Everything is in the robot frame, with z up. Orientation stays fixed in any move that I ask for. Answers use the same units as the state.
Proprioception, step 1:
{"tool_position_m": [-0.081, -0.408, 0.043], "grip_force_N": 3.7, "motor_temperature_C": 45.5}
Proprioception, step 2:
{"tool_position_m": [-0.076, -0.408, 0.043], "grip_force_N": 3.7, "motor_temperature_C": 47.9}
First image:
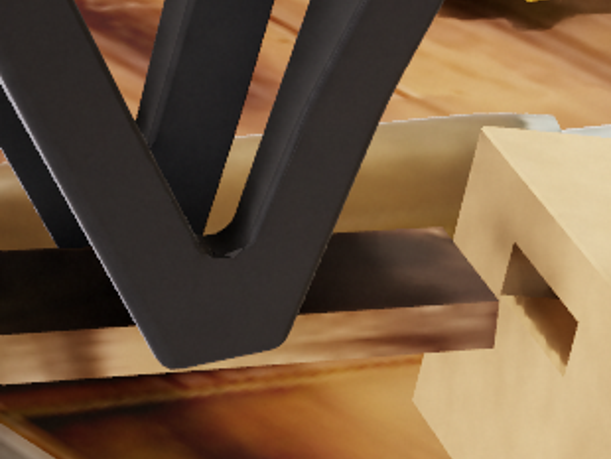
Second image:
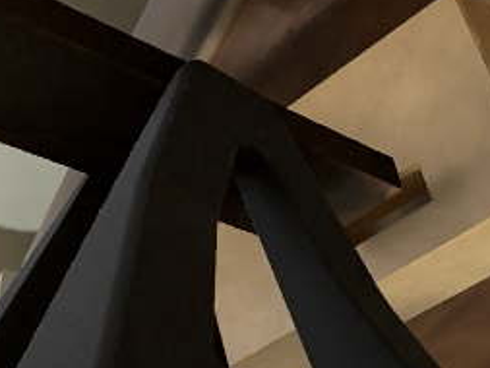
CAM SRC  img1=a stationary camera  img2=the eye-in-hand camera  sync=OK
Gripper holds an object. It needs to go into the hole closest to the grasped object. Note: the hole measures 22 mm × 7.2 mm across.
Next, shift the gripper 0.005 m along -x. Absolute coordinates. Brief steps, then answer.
Now at [-0.076, -0.408, 0.043]
Move by [-0.005, 0.000, 0.000]
x: -0.076 - 0.005 = -0.081
y: -0.408 + 0.000 = -0.408
z: 0.043 + 0.000 = 0.043
Answer: [-0.081, -0.408, 0.043]
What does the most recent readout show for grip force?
3.7 N
